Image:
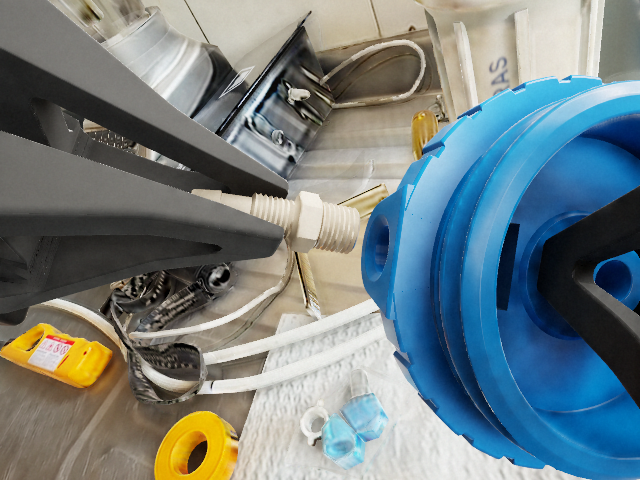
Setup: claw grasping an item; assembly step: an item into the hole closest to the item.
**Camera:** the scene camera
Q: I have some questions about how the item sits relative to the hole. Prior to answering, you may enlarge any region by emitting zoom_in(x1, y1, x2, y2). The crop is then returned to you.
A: zoom_in(230, 140, 430, 340)
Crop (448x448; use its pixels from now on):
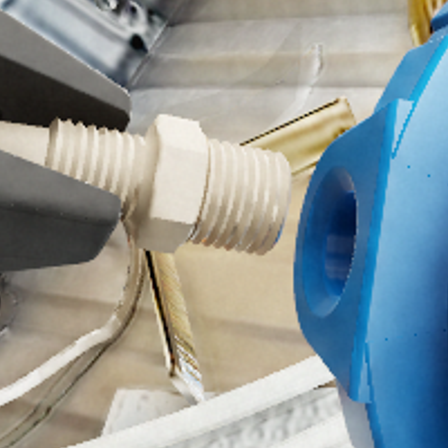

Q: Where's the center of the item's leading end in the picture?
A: (273, 204)

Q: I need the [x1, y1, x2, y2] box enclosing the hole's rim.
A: [305, 174, 353, 309]

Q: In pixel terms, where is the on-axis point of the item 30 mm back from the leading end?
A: (36, 159)

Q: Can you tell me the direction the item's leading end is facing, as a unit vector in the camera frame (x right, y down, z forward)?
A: [0.95, 0.17, 0.25]

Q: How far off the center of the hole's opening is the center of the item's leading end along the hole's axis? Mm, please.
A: 7.2 mm

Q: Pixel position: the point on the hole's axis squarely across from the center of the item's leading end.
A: (273, 234)

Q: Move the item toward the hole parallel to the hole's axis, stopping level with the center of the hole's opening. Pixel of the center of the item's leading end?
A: (327, 212)

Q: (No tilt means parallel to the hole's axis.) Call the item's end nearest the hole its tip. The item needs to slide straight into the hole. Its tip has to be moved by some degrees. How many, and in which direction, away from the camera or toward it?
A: 3.2 degrees, toward the camera.

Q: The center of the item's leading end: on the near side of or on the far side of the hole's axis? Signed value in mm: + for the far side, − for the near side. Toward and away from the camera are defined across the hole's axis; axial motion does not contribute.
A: 1.8

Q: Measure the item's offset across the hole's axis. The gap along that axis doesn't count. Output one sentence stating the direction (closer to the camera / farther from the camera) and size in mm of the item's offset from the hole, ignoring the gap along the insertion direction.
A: The item is 1.8 mm farther from the camera.

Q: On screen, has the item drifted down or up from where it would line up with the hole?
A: Up

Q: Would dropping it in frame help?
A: Yes

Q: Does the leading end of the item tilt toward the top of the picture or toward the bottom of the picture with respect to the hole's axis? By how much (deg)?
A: Down, 2.4°
